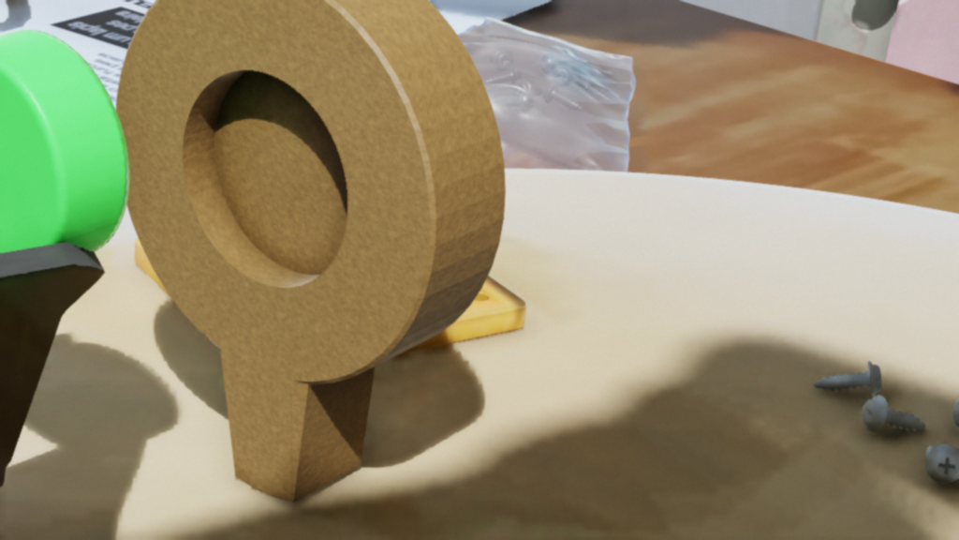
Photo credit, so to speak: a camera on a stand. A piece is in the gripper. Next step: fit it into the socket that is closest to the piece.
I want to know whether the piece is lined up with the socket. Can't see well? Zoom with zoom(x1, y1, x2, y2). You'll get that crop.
zoom(0, 0, 530, 530)
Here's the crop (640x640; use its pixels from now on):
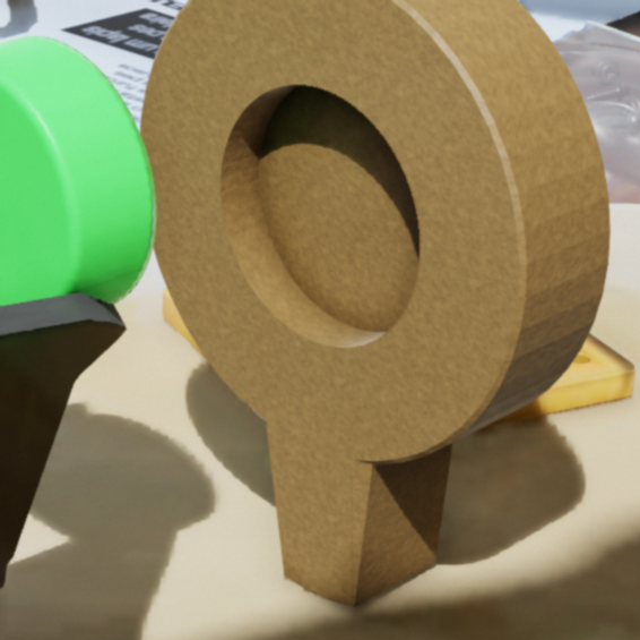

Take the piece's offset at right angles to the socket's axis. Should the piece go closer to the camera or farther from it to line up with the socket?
Closer

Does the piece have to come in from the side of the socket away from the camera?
Yes

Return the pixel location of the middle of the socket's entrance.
(316, 218)

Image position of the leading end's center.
(59, 174)

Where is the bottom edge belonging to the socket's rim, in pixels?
(358, 346)

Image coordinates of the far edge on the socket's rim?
(230, 243)

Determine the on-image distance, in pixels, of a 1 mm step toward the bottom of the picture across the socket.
7.8

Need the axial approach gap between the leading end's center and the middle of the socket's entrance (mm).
31.0 mm

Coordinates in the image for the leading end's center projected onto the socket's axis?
(135, 281)

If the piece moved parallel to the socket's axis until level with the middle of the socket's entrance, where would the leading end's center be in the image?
(246, 121)
